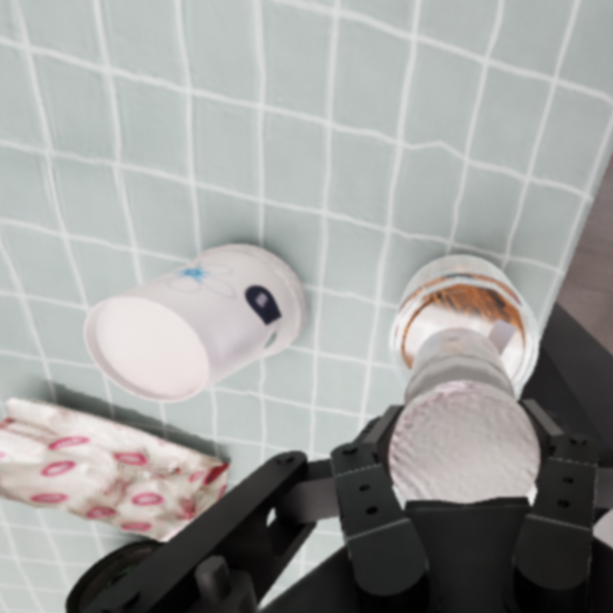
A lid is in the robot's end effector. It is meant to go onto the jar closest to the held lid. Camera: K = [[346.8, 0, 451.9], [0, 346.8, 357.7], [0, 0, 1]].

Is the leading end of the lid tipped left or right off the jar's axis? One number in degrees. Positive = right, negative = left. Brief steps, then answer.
Leading end at (463, 446)
10 mm back along its center line: (464, 461)
If it were straight, that would be at (464, 464)
The difference has a component of 0.3 px left
At about 2.78 px/mm, that's 0.3 / 2.78 = 0.1 mm
Its rear end leans asin(0.1 / 10) = 1° that way, so its leading end points right
=> +1
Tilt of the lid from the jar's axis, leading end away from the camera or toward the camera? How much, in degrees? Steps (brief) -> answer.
If it were straight, the lid would be seen about 40° from end-on
It's seen about 31° from end-on
Its rear end leans 40 - 31 = 9° toward the camera, so its leading end points away from the camera
=> away, 9°
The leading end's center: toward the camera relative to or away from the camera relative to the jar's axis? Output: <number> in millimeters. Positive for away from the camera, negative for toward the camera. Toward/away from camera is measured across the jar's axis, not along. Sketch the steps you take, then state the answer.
Leading end at (463, 446), jar at (460, 415)
Gap along the axis ≈ 16.1 mm
Pushed straight on, it lands at (461, 421)
Its miss has a component of 6.0 px away from the camera
Scale that way ≈ 1.94 px/mm
Offset = 6.0 / 1.94 = 3.1 mm
=> +3.1
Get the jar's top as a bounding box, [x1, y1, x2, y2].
[403, 365, 516, 459]
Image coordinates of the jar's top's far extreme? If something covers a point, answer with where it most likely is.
(463, 460)
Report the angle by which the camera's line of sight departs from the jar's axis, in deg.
35°
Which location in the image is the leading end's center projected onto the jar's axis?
(462, 440)
